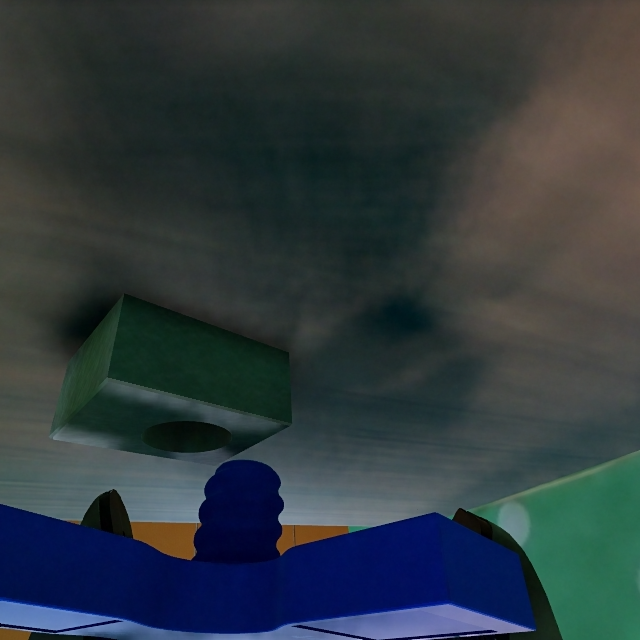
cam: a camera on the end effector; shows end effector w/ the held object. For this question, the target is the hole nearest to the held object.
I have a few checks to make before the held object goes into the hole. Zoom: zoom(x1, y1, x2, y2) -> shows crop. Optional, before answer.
zoom(120, 320, 440, 640)
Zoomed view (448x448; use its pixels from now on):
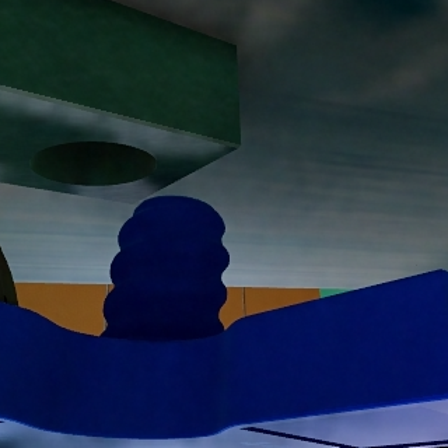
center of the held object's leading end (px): (178, 212)
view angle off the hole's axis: 70 deg
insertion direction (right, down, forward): [-0.08, -0.82, 0.56]
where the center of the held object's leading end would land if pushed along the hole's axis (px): (179, 185)
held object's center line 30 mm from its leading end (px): (157, 382)
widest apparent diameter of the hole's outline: 127 px
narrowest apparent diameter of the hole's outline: 44 px
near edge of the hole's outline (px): (92, 141)
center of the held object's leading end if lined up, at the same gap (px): (92, 194)
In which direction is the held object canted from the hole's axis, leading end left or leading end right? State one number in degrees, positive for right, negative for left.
6
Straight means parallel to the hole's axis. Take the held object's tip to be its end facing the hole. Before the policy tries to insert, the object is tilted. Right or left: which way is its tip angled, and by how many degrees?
Right, 6 degrees
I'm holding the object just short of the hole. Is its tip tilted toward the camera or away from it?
Away from the camera.
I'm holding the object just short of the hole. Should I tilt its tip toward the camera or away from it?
Toward the camera.
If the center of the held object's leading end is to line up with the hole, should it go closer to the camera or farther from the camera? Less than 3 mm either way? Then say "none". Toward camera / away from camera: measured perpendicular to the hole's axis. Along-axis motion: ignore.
closer
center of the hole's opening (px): (94, 165)
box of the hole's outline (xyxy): [29, 141, 157, 185]
